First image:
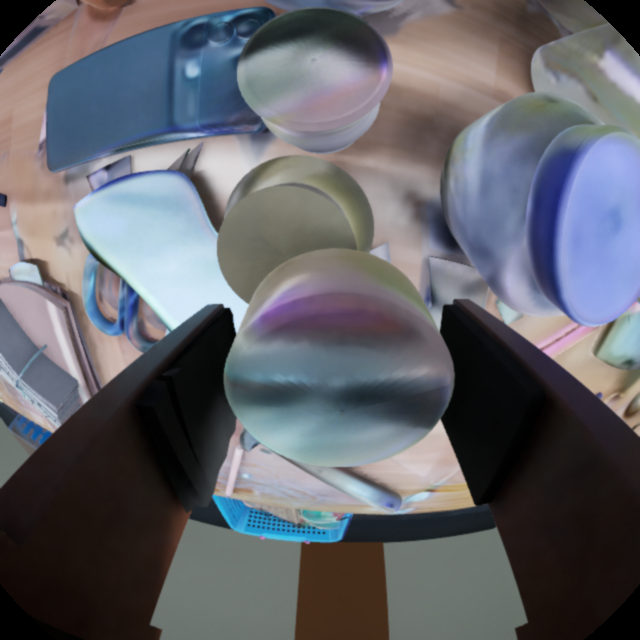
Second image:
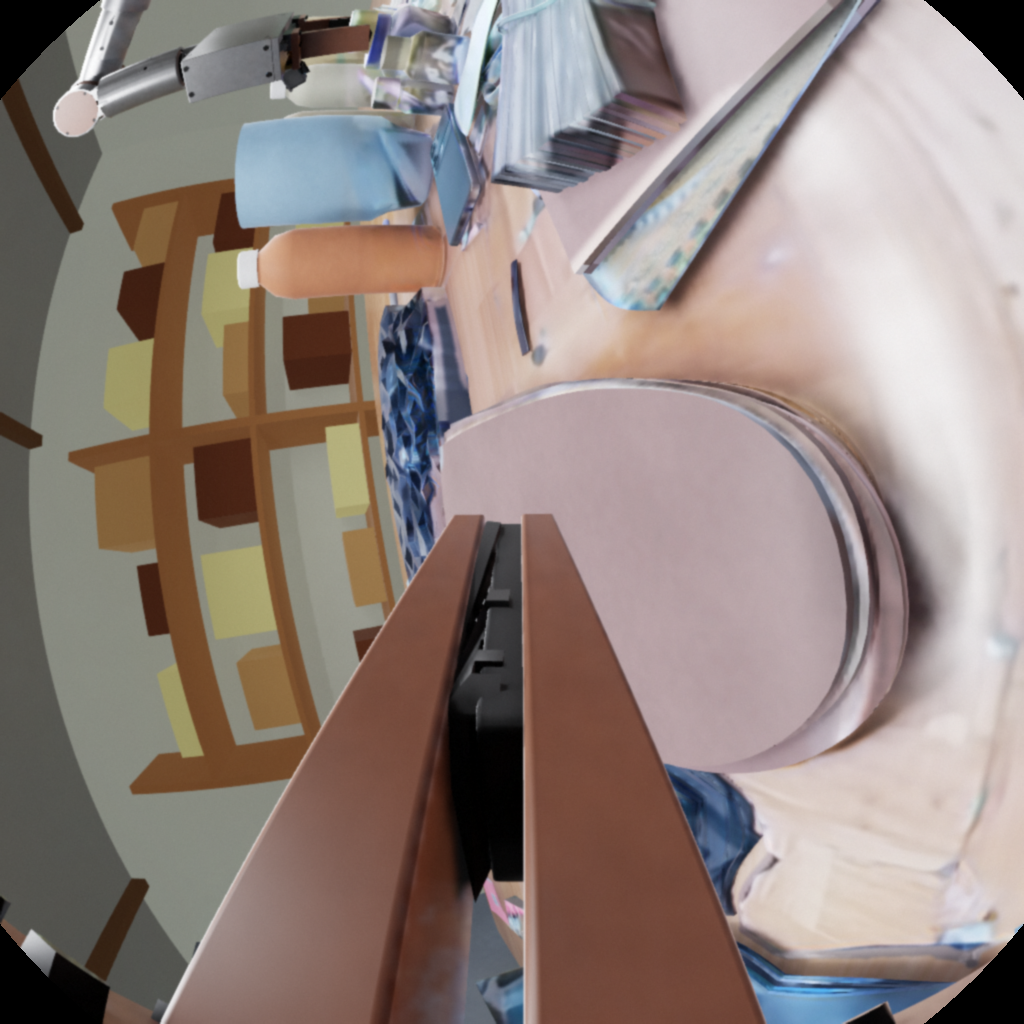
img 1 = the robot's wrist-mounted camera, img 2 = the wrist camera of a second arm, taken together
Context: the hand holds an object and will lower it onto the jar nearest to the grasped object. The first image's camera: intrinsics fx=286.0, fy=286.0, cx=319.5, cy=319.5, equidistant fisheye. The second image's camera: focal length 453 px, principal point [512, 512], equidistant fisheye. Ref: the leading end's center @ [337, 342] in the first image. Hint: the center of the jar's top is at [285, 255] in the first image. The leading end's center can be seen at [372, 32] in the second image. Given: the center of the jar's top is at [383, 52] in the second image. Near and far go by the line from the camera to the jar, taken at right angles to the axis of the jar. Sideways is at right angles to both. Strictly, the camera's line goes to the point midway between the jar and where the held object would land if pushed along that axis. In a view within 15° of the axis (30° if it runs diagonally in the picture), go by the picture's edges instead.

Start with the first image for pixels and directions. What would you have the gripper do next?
Shift the object 16.6 mm left and 16.0 mm to the near side. Then push it straight on.
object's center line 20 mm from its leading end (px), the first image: [339, 401]
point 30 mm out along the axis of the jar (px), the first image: [260, 307]
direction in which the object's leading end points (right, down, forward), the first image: [0.03, -0.53, 0.85]
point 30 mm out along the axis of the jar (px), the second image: [352, 50]
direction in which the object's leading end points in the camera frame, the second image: [0.90, -0.14, 0.41]
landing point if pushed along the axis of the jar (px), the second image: [386, 33]
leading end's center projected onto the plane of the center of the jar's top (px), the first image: [336, 315]
